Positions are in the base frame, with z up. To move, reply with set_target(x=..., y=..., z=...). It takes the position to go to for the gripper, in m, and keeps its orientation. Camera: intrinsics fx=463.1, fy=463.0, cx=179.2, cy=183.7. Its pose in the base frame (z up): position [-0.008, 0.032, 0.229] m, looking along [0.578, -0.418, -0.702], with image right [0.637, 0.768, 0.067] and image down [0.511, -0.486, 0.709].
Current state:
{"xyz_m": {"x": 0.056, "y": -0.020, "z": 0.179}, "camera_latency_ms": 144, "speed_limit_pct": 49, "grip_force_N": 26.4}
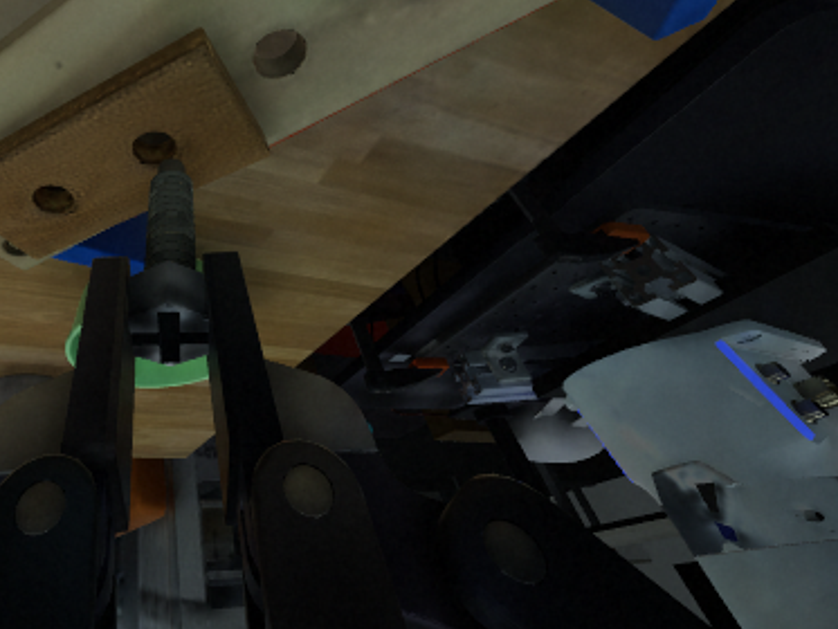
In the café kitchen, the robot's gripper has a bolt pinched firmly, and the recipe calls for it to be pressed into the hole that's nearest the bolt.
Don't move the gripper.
set_target(x=0.056, y=-0.020, z=0.179)
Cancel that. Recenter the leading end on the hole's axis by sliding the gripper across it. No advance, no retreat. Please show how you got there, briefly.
Now at {"x": 0.056, "y": -0.020, "z": 0.179}
Move by {"x": -0.003, "y": -0.003, "z": 0.000}
x: 0.056 - 0.003 = 0.053
y: -0.020 - 0.003 = -0.023
z: 0.179 + 0.000 = 0.179
Answer: set_target(x=0.053, y=-0.023, z=0.179)
